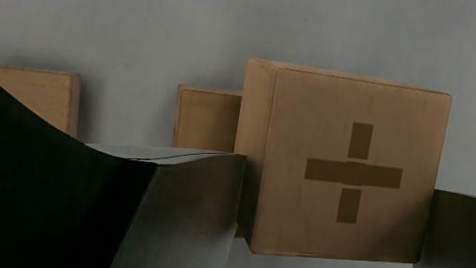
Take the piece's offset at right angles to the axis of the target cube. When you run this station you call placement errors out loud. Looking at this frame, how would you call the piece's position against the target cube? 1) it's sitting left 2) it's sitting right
2

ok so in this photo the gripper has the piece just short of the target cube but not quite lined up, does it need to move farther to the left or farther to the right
farther to the left

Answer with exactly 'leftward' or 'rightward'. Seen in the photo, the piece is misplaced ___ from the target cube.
rightward

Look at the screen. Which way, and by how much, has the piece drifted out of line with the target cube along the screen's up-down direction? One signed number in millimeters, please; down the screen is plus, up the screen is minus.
-6.3 mm

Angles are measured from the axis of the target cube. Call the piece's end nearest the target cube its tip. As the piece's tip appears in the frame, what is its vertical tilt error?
Tip tilted up

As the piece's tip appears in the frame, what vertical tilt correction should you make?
Tip tilted down
